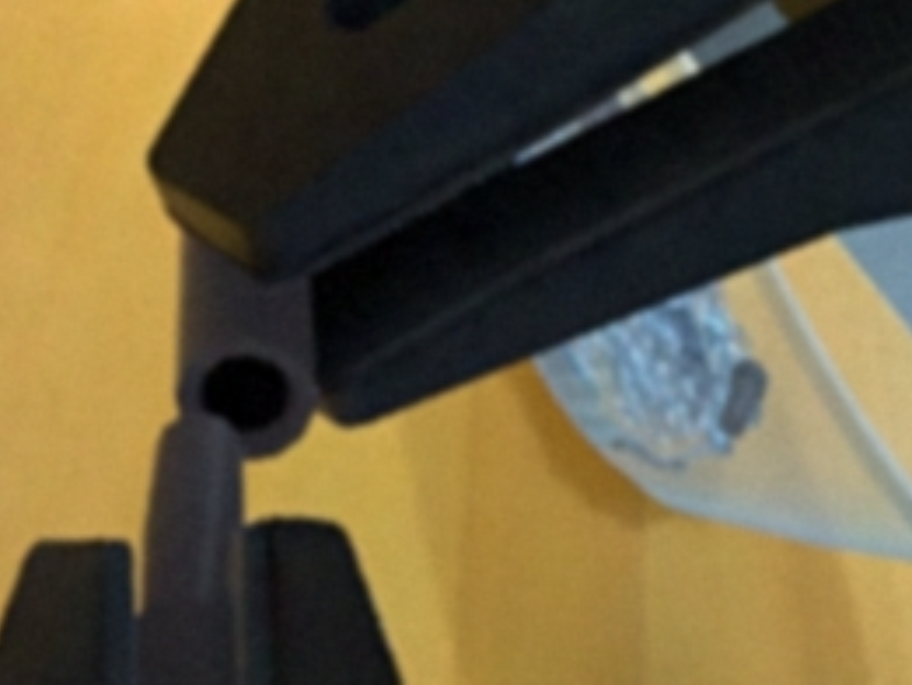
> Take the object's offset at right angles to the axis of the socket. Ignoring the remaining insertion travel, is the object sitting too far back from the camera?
No.
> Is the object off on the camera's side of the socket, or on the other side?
the camera's side
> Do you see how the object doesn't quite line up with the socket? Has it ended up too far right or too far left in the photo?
It's ended up too far left.
